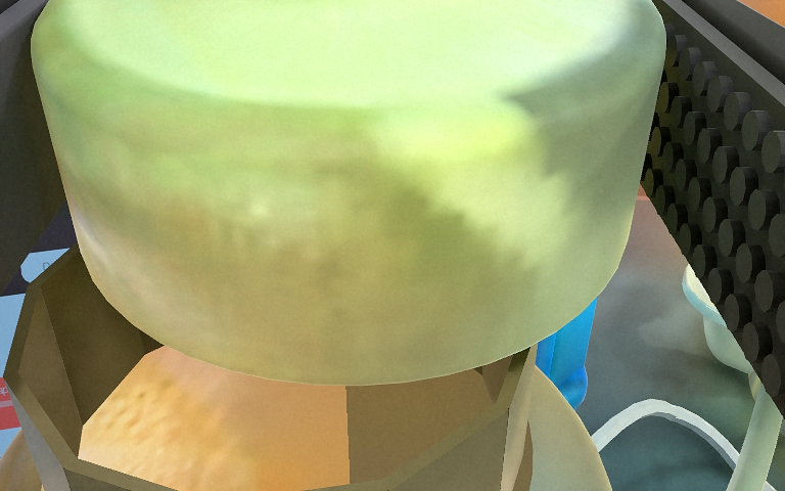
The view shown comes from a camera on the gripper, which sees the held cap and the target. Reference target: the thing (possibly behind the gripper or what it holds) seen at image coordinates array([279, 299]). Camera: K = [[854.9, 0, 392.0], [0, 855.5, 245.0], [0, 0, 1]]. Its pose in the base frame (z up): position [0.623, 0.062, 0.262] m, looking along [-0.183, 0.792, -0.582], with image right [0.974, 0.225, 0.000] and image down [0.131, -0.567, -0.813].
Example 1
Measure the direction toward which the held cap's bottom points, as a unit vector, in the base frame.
[-0.01, 0.00, -1.00]
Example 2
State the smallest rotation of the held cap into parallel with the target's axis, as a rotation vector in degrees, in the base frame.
[0, 0, 0]
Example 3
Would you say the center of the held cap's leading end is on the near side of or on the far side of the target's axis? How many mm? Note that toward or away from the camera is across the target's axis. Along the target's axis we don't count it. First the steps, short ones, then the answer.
Bottom at (356,200), target at (279,299)
Gap along the axis ≈ 4.4 mm
Pushed straight on, it lands at (357,229)
Its miss has a component of 64.3 px to the far side
Scale that way ≈ 5.04 px/mm
Offset = 64.3 / 5.04 = 12.8 mm
Final answer: 12.8 mm to the far side
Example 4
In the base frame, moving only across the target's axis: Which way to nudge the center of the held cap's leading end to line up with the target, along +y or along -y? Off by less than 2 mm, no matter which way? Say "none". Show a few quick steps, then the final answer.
Move right ≈ -9.7 mm, along [0.95, 0.33, 0.00]
Move to the far side ≈ -12.8 mm, along [-0.33, 0.95, 0.00]
y: -9.7 × 0.33 + -12.8 × 0.95 = -15.4 mm
Final answer: -y
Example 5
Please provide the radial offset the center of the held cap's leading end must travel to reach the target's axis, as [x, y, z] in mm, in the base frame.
[-5.0, -15.2, 0.0]
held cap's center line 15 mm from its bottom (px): (354,87)
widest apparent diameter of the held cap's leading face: 545 px
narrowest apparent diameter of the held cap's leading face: 306 px
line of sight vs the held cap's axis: 57 deg
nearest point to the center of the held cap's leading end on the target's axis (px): (276,268)
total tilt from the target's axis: 0 deg
